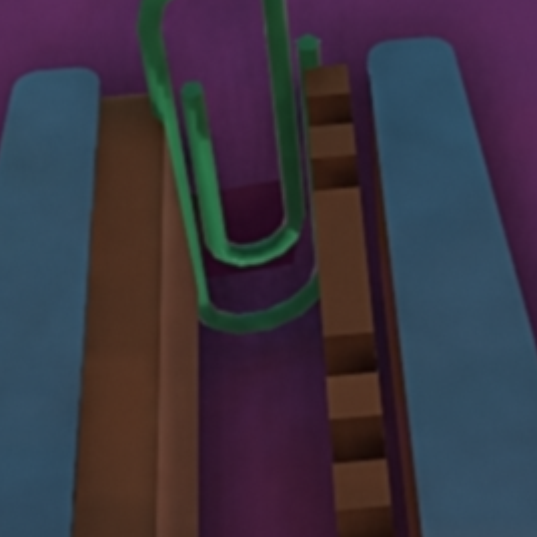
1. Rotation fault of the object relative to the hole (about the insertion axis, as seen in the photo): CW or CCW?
CCW
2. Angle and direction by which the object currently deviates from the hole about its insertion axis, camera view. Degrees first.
15° counterclockwise
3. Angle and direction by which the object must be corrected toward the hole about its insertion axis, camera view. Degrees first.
15° clockwise
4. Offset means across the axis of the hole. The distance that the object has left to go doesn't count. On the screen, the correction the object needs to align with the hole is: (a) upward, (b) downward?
(a) upward
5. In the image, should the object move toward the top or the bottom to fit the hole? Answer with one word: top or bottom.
top
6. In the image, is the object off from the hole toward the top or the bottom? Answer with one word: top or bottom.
bottom
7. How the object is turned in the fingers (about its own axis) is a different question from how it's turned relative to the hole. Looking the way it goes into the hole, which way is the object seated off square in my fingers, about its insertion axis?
Counterclockwise
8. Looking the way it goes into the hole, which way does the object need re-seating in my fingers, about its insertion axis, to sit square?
Clockwise
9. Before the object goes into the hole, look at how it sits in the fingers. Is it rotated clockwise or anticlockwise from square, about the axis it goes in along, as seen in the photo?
It's rotated anticlockwise from square.
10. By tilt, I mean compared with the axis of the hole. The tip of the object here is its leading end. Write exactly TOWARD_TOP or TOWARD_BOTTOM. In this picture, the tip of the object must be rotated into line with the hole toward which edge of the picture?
TOWARD_TOP
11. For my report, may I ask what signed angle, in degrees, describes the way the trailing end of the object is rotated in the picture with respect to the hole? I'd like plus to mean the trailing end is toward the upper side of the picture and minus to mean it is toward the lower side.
+13°
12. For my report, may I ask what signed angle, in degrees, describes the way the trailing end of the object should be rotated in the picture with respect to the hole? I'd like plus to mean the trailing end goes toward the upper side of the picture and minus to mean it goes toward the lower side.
-13°
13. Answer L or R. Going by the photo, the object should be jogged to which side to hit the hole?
L
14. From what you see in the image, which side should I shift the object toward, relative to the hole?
The left
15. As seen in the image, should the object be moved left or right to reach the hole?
Left
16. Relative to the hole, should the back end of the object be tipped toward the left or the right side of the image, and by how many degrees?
Toward the left side, 9 degrees
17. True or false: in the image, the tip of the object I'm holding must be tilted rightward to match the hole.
True
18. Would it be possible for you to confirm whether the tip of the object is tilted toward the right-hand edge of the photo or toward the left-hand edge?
It is tilted toward the left-hand edge.
